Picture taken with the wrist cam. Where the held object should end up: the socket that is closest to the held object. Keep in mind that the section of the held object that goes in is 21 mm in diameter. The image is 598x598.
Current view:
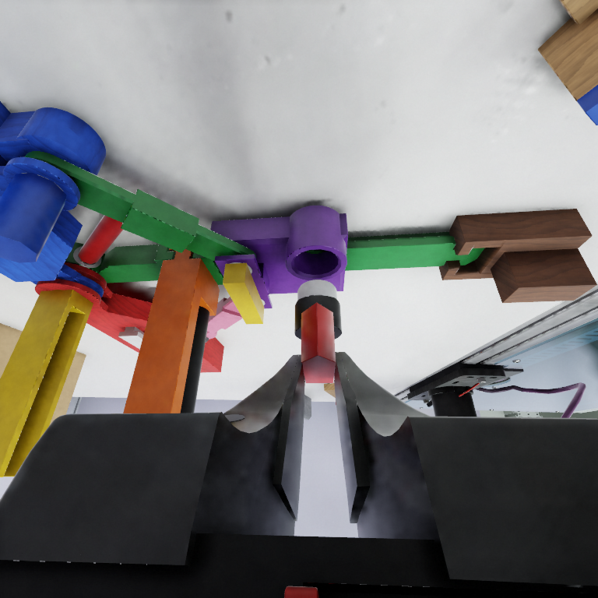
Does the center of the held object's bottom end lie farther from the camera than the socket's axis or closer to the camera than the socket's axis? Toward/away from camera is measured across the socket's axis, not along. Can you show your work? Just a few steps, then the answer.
Leading end at [317, 288], socket at [316, 264]
Gap along the axis ≈ 13.0 mm
Pushed straight in, it lands at [316, 268]
Its miss has a component of 3.7 px farther from the camera
Scale that way ≈ 1.02 px/mm
Offset = 3.7 / 1.02 = 3.6 mm
So: Farther
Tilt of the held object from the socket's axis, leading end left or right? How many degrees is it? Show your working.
Leading end at [317, 288]
30 mm back along its center line: [318, 340]
If it were straight, that would be at [318, 340]
The difference has a component of 0.3 px left
At about 2.02 px/mm, that's 0.3 / 2.02 = 0.1 mm
Its back end leans asin(0.1 / 30) = 0° that way
So: 0 degrees
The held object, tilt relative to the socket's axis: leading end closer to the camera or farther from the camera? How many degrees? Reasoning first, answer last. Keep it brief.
If it were straight, the held object would be seen about 60° from end-on
It's seen about 60° from end-on
Its back end leans 60 - 60 = 0°
So: 0 degrees
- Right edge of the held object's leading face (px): [335, 288]
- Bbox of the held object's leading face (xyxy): [298, 278, 335, 297]
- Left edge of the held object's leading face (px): [298, 289]
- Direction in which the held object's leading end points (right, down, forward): [0.01, -0.88, 0.47]
